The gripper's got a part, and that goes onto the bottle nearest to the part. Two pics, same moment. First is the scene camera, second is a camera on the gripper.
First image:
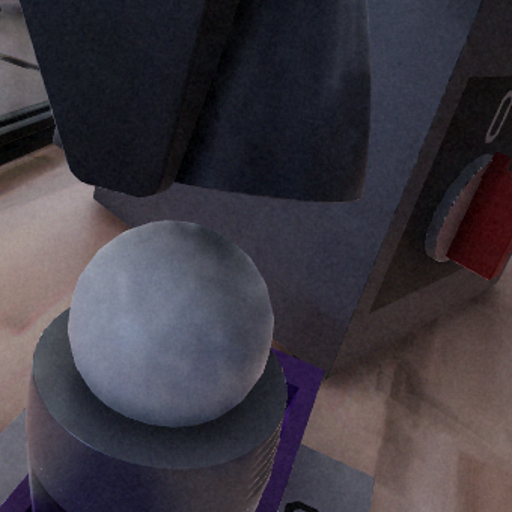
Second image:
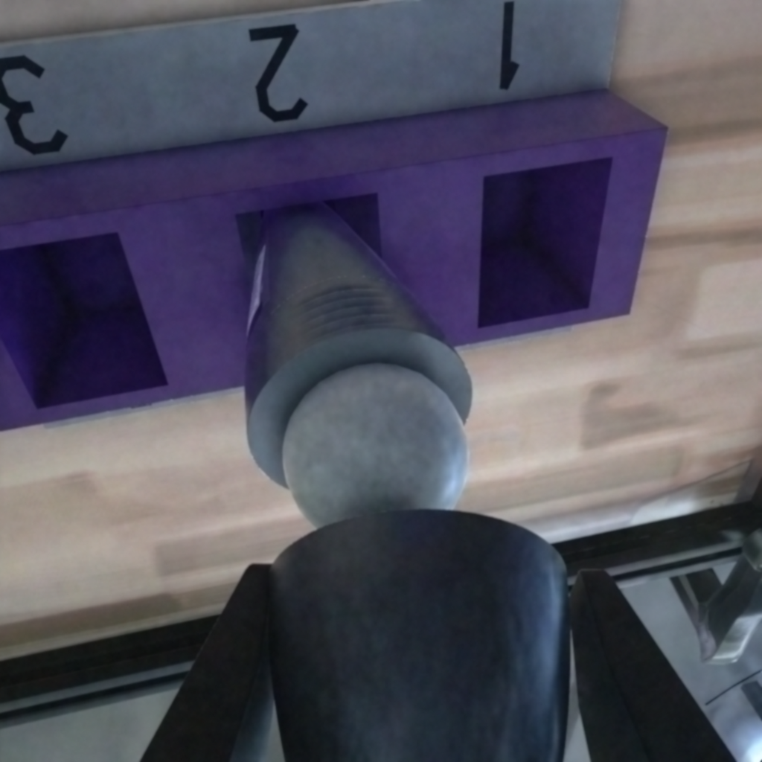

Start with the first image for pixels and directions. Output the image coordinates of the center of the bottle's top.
[192, 235]

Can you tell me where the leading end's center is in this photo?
[206, 165]

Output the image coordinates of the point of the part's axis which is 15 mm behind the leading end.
[225, 62]

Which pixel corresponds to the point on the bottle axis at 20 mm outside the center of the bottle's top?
[223, 113]

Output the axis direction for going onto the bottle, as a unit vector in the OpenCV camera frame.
[-0.21, 0.87, 0.45]

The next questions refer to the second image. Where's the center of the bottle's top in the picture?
[398, 526]

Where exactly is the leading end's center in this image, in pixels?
[416, 588]

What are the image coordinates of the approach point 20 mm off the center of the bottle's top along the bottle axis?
[432, 634]

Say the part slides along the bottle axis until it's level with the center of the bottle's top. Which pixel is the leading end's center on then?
[397, 528]

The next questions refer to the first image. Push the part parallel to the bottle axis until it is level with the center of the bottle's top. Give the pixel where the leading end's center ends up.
[189, 234]

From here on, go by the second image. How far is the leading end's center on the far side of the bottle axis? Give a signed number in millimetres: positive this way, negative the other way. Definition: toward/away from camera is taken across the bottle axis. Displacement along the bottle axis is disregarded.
0.6

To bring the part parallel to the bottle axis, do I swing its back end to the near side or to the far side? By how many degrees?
near side, 6°

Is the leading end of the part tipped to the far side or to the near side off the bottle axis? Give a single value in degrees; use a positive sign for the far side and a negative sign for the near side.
-6
